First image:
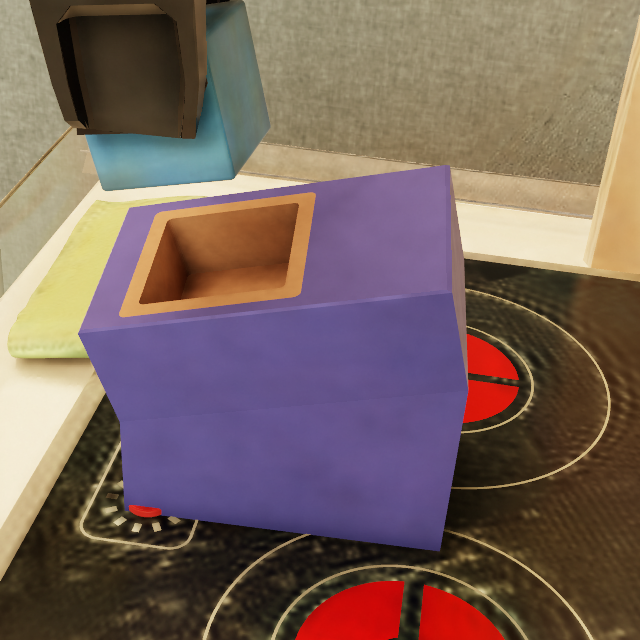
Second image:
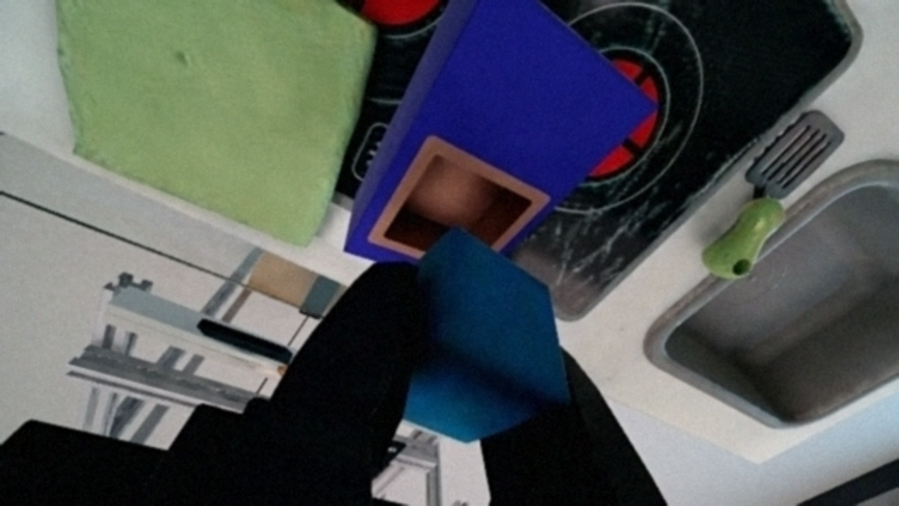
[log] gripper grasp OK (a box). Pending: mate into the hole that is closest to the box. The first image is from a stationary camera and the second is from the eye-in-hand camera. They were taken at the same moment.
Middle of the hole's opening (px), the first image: (222, 251)
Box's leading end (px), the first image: (190, 159)
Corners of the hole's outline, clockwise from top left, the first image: (167, 219), (300, 201), (284, 288), (137, 304)
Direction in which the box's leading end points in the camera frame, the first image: [0.18, 0.85, 0.49]
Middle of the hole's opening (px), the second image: (455, 220)
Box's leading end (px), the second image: (464, 288)
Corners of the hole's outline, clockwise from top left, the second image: (435, 152), (534, 202), (470, 268), (382, 236)
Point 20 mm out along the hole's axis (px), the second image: (461, 270)
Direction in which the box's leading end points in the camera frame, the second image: [0.08, -0.67, 0.74]
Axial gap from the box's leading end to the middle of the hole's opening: 25.7 mm
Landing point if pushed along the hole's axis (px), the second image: (457, 220)
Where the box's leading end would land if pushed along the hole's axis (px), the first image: (221, 252)

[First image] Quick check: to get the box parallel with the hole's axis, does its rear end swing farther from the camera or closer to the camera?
Closer

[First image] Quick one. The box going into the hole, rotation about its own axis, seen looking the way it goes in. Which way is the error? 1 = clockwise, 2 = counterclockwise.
1

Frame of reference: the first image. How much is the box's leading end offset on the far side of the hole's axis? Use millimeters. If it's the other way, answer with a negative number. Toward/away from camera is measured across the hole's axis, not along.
-0.5

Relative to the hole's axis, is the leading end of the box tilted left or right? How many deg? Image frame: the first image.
Left, 4°

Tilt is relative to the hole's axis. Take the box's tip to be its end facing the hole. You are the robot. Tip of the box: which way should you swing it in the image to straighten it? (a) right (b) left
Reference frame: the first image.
a
